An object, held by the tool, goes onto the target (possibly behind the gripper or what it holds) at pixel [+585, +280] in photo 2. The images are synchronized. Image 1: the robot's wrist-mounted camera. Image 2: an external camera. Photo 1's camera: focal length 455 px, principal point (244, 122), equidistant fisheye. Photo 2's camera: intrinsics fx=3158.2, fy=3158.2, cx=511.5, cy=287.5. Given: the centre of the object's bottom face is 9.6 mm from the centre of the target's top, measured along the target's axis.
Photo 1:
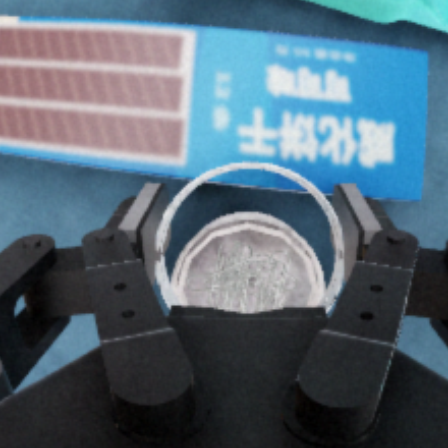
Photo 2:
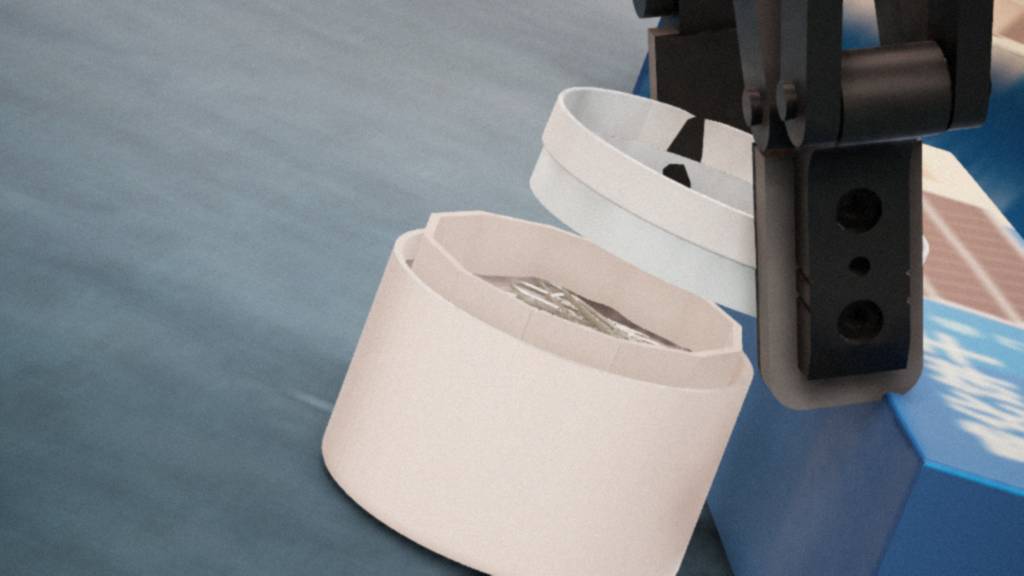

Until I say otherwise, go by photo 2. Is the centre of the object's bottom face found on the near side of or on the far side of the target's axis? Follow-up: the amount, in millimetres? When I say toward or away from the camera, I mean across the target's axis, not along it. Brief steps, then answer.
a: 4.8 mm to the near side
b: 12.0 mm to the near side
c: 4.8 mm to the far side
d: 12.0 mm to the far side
Photo 2: leading end at (709, 252), target at (585, 280)
Photo 1: leading end at (249, 254), target at (247, 295)
Let g be the gap along the axis, d the offset away from photo 2's camera, and s the offset to the right in photo 2
s ≈ 15.5 mm
In photo 2 it looks 10.4 mm out along the axis: 0.97 g + 0.25 d = 10.4
In photo 1 it looks 0.8 mm across the axis (right is positive): -0.94 d + 0.34 s = 0.8
Solving: g = 9.5 mm, d = 4.8 mm
Answer: c
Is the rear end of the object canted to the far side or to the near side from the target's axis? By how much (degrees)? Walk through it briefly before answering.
If it were straight, the object would be seen about 77° from end-on
It's seen about 78° from end-on
Its rear end leans 78 - 77 = 1° to the far side, so its leading end points to the near side
Answer: 1° to the far side
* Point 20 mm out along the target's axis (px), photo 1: (248, 309)
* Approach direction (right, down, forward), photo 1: [0.00, 0.15, 0.99]
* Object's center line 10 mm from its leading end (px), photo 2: (735, 191)
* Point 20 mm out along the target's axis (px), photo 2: (632, 156)
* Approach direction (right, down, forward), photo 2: [-0.34, 0.90, 0.26]
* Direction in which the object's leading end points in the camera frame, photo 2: [-0.37, 0.89, 0.25]
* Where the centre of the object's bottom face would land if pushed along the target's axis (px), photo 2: (686, 311)
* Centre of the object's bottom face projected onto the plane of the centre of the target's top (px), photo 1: (249, 250)
